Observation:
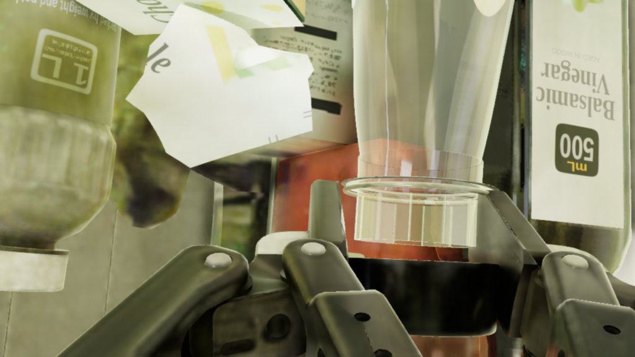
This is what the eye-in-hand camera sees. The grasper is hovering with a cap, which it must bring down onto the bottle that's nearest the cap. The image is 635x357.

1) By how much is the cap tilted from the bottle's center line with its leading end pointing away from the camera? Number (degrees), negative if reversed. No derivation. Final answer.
0

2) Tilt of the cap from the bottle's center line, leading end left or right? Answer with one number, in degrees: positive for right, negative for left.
-1
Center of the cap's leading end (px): (413, 260)
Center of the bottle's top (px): (415, 243)
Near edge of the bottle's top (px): (415, 241)
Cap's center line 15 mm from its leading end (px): (411, 323)
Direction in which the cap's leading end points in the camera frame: [0.05, -0.99, 0.13]
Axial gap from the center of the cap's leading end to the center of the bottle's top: 4.9 mm
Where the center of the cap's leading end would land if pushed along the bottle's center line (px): (414, 240)
